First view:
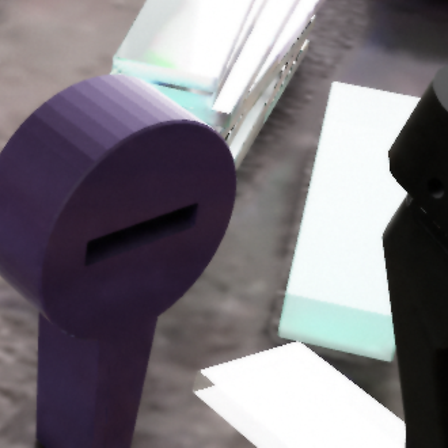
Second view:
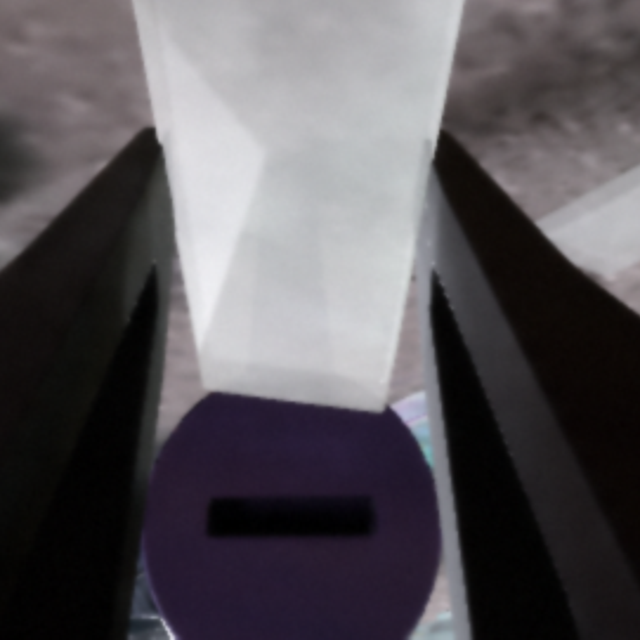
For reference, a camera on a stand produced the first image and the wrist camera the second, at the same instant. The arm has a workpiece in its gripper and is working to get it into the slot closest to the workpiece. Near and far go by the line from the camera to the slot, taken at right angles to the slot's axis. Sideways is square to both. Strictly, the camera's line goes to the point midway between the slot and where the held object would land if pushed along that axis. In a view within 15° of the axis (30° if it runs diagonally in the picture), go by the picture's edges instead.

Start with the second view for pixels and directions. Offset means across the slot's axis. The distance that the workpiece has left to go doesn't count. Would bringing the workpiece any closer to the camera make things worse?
No
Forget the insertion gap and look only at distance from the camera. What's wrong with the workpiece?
Too far from the camera.
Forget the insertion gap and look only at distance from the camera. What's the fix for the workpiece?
Move it toward the camera.
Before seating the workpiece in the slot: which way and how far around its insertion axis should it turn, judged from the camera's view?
counterclockwise 8°
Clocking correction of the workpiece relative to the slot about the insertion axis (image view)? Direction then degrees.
CCW 8 deg
